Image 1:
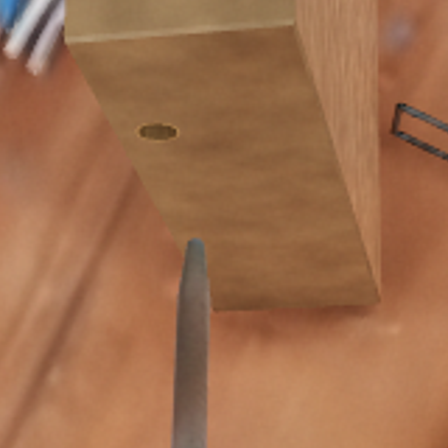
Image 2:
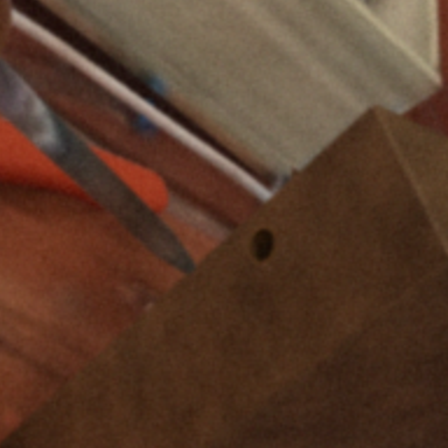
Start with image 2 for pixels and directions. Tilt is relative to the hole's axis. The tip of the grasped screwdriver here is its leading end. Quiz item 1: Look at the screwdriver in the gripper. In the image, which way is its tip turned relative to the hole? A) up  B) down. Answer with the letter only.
B
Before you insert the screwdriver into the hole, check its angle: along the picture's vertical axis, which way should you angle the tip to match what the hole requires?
Up
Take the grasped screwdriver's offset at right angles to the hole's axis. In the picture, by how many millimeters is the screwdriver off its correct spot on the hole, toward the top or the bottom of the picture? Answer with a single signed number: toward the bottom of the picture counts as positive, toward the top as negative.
+6.2 mm
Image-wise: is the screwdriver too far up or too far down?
Too far down
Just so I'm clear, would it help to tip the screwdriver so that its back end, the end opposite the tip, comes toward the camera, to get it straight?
No
